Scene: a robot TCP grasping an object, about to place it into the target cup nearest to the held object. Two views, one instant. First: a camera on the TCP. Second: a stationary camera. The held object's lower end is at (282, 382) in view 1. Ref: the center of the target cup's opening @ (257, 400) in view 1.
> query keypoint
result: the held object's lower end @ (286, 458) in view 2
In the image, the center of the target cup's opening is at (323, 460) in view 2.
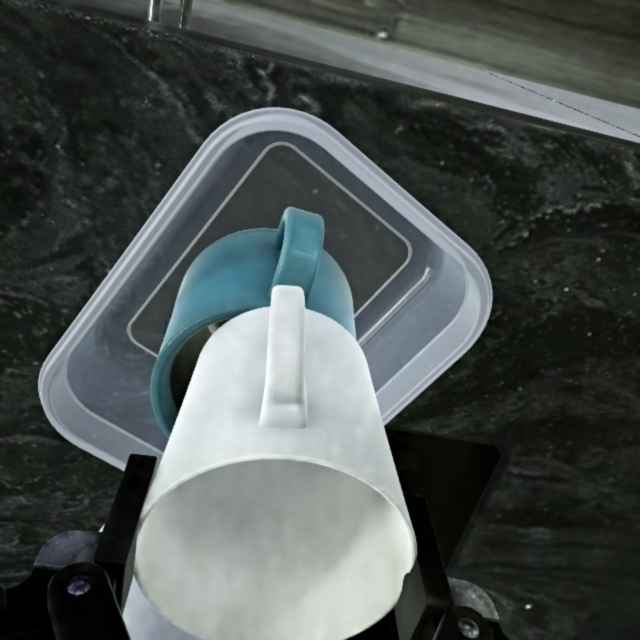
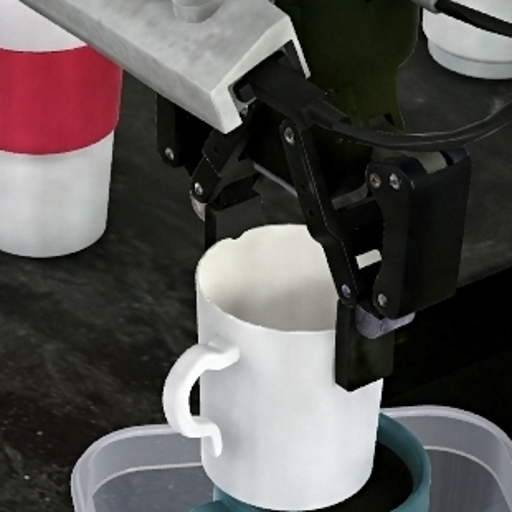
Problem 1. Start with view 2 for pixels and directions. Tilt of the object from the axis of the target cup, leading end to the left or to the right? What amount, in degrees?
0°
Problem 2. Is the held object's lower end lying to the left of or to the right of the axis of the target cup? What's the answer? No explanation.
left
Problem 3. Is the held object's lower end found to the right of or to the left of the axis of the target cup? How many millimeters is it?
left, 13.8 mm
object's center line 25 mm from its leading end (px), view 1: (281, 423)
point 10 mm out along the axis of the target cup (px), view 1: (255, 417)
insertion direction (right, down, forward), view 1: [-0.03, -0.48, 0.88]
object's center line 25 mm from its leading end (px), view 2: (289, 404)
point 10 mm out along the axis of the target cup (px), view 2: (324, 439)
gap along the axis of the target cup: 1.2 mm
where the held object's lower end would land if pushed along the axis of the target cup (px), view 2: (286, 460)
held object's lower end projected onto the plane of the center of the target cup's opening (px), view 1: (282, 380)
